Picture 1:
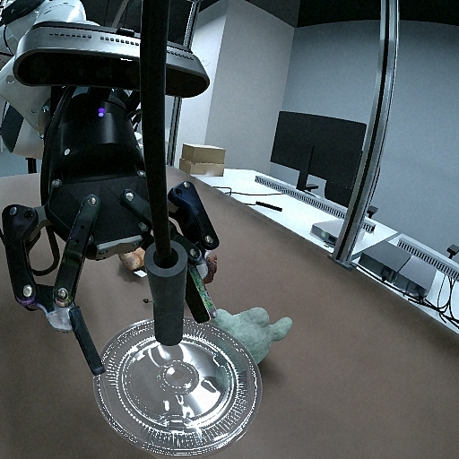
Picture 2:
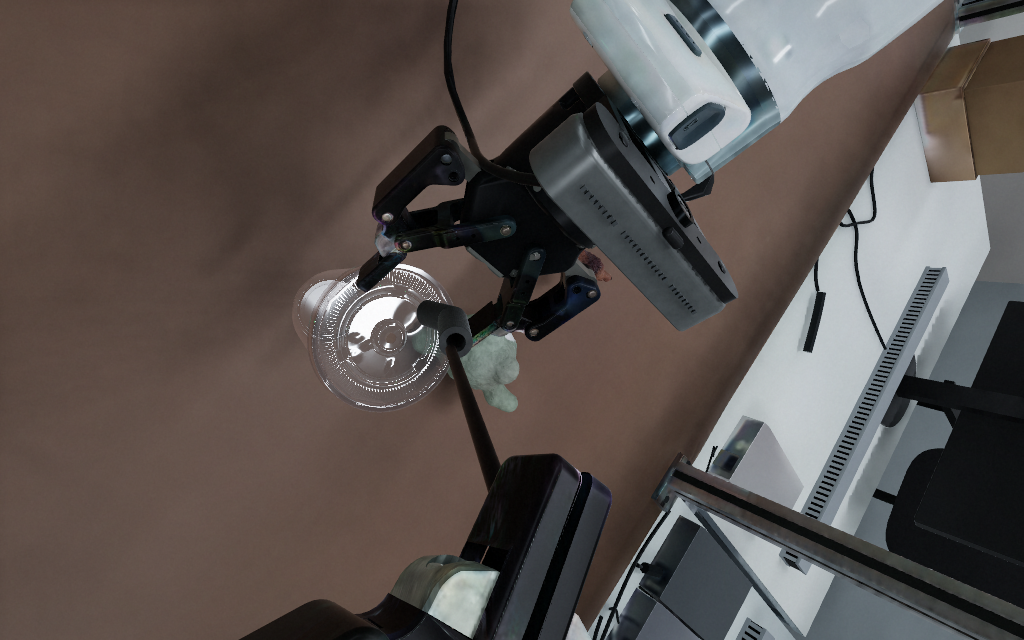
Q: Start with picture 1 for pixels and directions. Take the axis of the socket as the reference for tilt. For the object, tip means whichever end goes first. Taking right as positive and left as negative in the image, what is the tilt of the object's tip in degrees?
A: 2.5°
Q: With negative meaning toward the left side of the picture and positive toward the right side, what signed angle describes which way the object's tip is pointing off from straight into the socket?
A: +2.5°
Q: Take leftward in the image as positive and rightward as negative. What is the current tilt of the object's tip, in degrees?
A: -2.5°
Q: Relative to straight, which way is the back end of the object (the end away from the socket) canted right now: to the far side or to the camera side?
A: Far side
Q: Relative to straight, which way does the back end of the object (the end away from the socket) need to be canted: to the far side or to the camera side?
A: Camera side
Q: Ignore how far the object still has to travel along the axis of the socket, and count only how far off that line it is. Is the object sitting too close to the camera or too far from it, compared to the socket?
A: Too close
